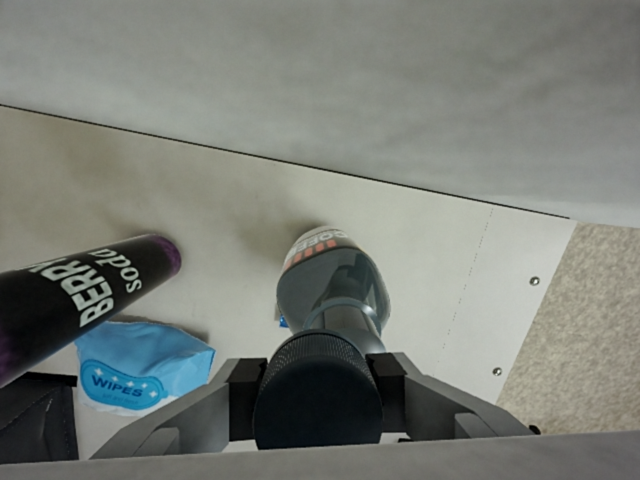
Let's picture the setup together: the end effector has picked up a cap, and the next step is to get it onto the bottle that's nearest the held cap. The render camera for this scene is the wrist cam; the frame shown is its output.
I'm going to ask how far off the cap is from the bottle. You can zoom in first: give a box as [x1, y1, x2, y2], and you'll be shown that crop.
[180, 210, 450, 480]
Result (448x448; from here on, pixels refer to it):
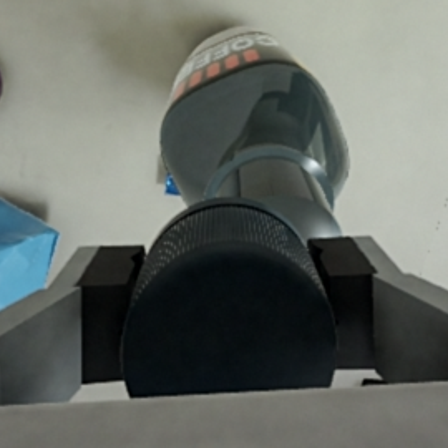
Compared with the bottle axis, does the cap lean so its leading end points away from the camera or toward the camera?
Away
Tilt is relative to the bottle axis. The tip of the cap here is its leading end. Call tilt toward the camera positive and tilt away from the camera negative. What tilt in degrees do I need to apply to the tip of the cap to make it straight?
+13°
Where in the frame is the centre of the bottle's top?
[279, 252]
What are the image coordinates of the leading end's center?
[227, 283]
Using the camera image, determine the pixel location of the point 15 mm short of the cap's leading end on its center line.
[230, 338]
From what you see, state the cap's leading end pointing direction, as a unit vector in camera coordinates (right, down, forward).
[-0.04, 0.01, 1.00]
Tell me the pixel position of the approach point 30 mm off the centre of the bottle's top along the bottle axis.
[313, 399]
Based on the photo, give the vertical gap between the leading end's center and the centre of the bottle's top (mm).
7 mm
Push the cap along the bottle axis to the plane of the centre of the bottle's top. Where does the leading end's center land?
[226, 257]
